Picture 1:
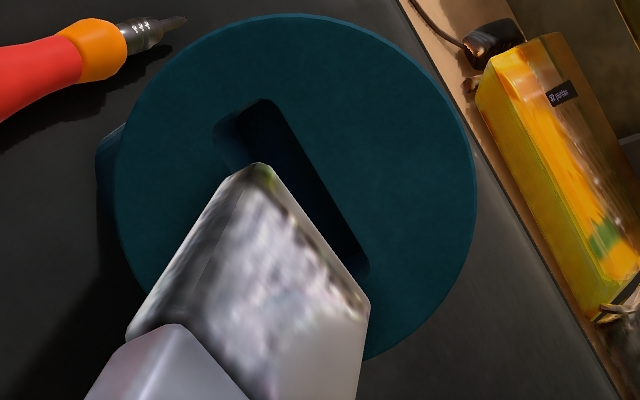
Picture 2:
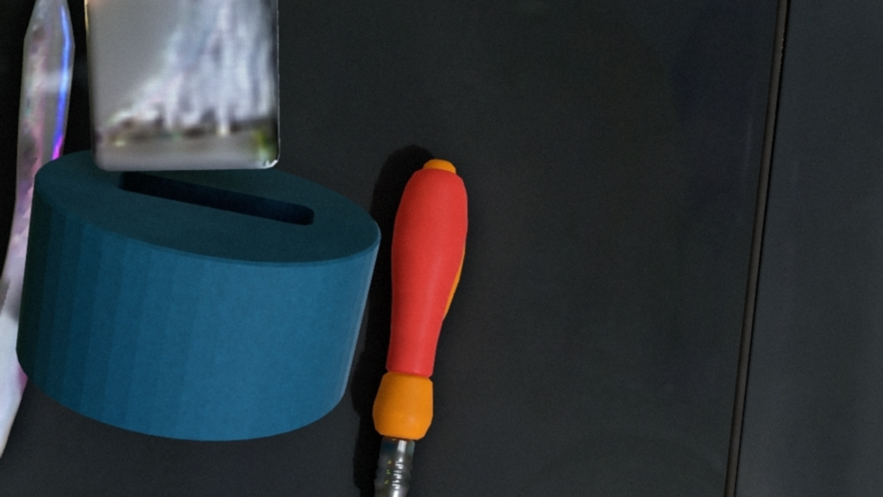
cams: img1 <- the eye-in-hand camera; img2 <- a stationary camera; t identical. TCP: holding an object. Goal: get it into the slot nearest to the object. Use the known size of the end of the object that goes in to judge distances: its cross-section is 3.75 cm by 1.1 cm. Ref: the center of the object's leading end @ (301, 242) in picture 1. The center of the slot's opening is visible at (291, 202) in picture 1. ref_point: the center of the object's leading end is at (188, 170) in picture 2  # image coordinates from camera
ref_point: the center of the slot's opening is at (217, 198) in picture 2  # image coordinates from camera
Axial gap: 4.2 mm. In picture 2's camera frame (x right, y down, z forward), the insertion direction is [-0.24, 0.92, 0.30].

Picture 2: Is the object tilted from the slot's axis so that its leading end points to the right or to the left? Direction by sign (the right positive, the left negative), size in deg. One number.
11

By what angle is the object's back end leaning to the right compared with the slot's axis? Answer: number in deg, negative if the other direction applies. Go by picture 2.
-11

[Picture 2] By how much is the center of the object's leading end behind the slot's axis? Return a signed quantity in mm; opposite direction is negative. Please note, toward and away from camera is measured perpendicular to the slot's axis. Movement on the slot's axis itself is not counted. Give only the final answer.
2.0

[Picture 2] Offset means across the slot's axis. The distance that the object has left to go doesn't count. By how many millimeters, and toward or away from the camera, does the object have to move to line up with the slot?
2.0 mm toward the camera.

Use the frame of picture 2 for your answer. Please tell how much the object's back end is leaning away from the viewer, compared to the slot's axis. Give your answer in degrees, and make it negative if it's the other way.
16

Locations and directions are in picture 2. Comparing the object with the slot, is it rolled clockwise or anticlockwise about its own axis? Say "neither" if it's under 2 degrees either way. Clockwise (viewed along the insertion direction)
neither

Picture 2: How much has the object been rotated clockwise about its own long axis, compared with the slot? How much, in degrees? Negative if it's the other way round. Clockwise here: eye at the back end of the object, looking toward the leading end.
-1
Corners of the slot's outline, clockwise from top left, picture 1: (204, 128), (268, 90), (377, 274), (314, 308)
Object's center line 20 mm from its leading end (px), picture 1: (278, 307)
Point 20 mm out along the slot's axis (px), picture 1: (279, 225)
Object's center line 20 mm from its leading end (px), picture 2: (184, 72)
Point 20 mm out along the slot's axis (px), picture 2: (233, 105)
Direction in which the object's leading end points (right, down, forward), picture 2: [0.01, 1.00, 0.08]
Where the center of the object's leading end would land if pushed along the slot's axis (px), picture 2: (184, 189)
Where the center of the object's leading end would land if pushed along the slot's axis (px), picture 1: (303, 236)

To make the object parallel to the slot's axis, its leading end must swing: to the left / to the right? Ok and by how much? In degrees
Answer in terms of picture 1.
6 degrees left

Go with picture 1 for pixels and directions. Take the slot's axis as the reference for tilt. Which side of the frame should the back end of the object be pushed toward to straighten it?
Right
